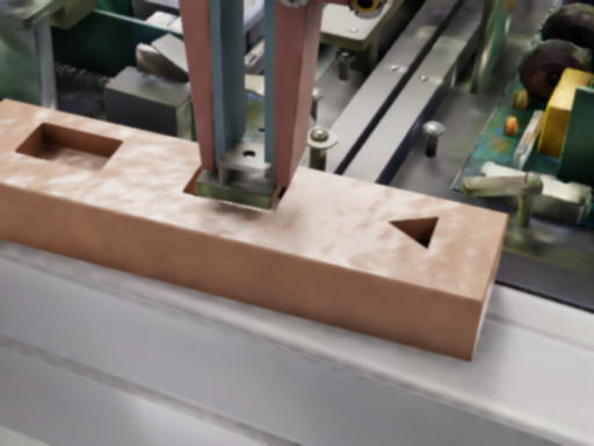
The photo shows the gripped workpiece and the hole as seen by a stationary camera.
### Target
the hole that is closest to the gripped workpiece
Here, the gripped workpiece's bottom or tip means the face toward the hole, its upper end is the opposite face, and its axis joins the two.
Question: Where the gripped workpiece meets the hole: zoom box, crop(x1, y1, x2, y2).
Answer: crop(150, 100, 350, 300)
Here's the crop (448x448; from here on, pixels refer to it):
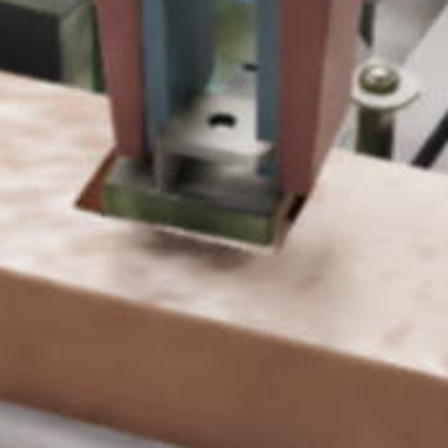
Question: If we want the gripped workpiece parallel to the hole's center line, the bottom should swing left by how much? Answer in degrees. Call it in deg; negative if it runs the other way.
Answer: 0
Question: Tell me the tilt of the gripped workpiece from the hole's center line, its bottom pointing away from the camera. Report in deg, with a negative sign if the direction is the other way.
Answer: -1
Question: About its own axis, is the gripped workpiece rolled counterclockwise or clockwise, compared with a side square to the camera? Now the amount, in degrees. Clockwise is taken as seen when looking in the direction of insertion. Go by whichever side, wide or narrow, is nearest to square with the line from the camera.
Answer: Clockwise, 17°
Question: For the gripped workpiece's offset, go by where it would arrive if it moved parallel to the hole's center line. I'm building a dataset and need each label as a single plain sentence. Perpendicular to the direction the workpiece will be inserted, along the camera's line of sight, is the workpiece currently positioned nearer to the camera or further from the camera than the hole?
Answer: It is positioned nearer to the camera.
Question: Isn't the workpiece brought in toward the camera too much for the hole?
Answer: Yes
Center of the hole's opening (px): [196, 193]
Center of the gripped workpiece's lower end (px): [200, 203]
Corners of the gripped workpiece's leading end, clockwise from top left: [132, 161], [297, 193], [270, 247], [101, 214]
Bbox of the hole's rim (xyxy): [70, 133, 319, 256]
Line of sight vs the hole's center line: 54°
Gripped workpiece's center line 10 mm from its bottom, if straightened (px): [201, 141]
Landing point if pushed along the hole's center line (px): [199, 231]
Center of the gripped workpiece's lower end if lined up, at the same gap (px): [196, 165]
